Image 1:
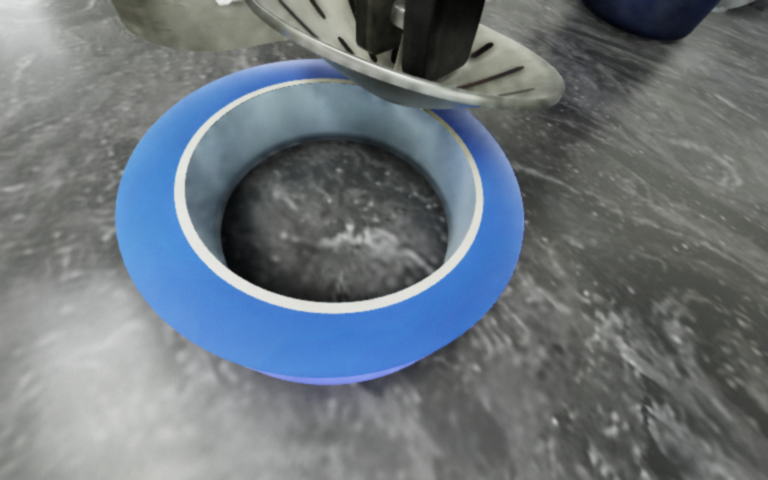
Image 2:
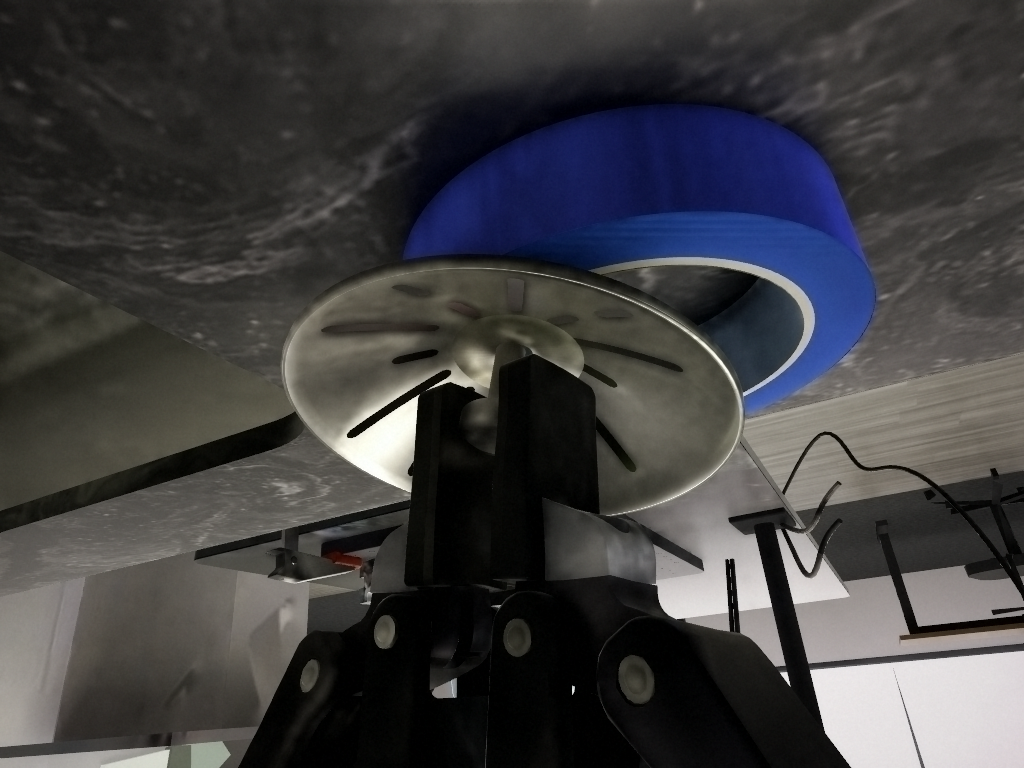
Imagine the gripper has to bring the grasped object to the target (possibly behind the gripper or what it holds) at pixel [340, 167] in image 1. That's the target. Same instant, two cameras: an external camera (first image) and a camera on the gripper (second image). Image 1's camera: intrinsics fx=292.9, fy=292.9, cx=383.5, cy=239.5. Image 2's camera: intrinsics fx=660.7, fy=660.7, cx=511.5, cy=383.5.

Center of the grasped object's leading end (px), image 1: (398, 91)
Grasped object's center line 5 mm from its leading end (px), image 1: (402, 74)
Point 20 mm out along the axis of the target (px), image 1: (341, 101)
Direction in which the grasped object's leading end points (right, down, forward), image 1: [-0.24, 0.66, 0.72]
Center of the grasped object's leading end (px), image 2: (519, 351)
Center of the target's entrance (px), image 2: (631, 364)
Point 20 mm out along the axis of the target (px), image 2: (644, 443)
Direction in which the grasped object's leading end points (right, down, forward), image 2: [0.13, -0.82, 0.56]
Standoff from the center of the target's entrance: 5.4 mm
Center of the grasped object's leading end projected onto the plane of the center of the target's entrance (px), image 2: (517, 328)
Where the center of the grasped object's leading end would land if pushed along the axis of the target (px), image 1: (395, 107)
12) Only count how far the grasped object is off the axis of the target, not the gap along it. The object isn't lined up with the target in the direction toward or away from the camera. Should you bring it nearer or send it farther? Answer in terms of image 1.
Nearer
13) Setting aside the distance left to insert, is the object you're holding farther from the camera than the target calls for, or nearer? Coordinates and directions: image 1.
Farther
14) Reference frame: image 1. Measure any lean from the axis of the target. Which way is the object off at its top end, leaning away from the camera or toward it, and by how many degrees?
Away from the camera, 12°
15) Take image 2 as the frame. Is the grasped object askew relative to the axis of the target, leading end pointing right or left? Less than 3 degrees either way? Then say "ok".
Right
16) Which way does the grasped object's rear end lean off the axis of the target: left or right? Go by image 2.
Left
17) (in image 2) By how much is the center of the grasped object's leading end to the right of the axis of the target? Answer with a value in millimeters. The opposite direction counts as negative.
-23.7
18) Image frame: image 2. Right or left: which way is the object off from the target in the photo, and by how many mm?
Left, 23.7 mm
